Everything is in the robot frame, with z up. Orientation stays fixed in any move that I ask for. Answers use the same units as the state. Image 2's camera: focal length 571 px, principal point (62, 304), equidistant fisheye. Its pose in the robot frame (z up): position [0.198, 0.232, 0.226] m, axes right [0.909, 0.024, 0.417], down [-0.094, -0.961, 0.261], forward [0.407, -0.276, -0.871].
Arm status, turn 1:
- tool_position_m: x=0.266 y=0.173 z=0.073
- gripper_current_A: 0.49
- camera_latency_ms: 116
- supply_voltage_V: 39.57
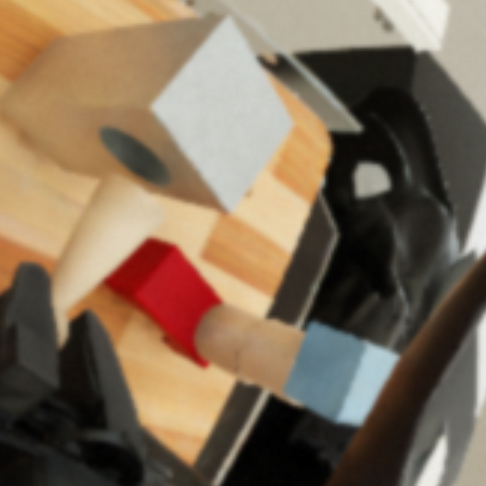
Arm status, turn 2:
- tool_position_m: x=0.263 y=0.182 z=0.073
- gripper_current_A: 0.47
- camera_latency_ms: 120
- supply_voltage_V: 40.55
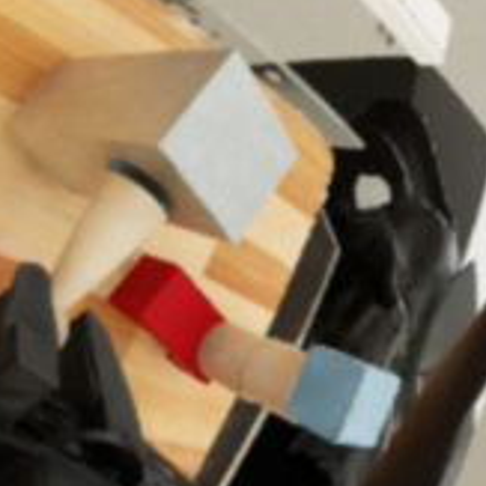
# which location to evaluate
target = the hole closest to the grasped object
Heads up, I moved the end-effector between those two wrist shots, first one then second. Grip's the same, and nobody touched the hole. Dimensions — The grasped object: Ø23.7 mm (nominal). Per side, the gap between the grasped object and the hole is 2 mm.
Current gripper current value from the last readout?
0.47 A
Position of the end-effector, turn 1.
x=0.266 y=0.173 z=0.073
